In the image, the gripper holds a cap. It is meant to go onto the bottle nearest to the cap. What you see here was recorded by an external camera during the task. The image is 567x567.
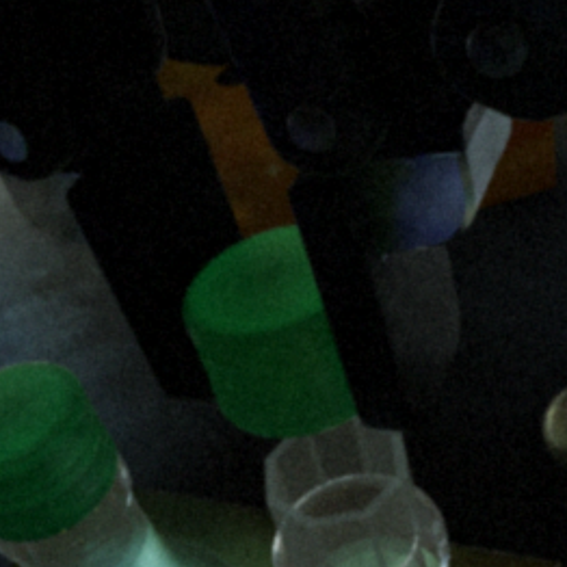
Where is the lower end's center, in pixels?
[309, 379]
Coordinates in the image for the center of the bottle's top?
[333, 466]
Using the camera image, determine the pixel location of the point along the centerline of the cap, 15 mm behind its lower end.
[278, 294]
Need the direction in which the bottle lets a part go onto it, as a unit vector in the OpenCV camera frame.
[0.26, 0.71, 0.65]
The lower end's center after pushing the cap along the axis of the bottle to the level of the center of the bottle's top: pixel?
[318, 408]
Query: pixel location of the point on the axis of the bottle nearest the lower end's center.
[324, 437]
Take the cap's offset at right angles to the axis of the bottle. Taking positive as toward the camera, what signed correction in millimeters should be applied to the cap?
+11 mm
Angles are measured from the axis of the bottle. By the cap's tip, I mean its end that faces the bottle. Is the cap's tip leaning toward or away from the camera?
It's leaning toward the camera.
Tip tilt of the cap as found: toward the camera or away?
As found, the tip is tilted 3° toward the camera.
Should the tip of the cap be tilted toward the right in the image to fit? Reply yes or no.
no
